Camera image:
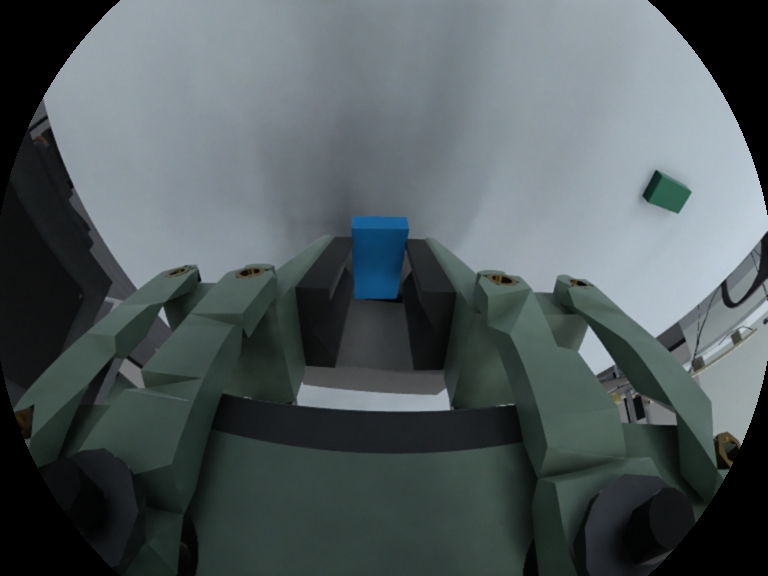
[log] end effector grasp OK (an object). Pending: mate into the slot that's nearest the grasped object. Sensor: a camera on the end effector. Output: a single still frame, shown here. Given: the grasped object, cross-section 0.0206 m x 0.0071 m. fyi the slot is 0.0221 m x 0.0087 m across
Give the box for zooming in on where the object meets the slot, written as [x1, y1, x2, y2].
[310, 190, 440, 320]
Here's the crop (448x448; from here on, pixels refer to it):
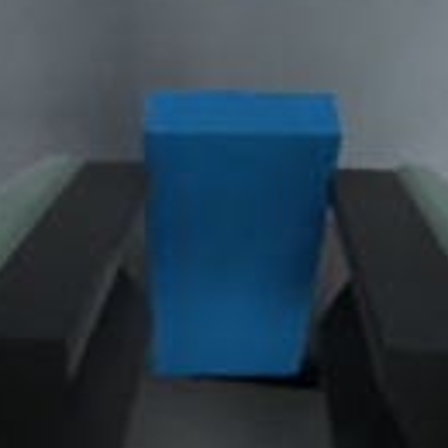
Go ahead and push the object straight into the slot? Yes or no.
No. Tilt the object's tail end 5° to the right, pivoting on its leading end. Turn it 4° clockwise, as seen from its tail end. Move the object 5 mm to the right and 3 mm further from the camera. Then guide it straight in.
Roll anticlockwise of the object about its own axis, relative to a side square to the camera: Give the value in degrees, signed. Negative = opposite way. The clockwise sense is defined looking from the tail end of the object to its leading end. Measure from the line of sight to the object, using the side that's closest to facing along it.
5
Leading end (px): (224, 355)
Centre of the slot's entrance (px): (259, 360)
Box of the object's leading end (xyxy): [151, 335, 299, 376]
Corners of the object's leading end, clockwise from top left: (151, 335), (295, 335), (299, 376), (151, 376)
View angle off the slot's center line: 36°
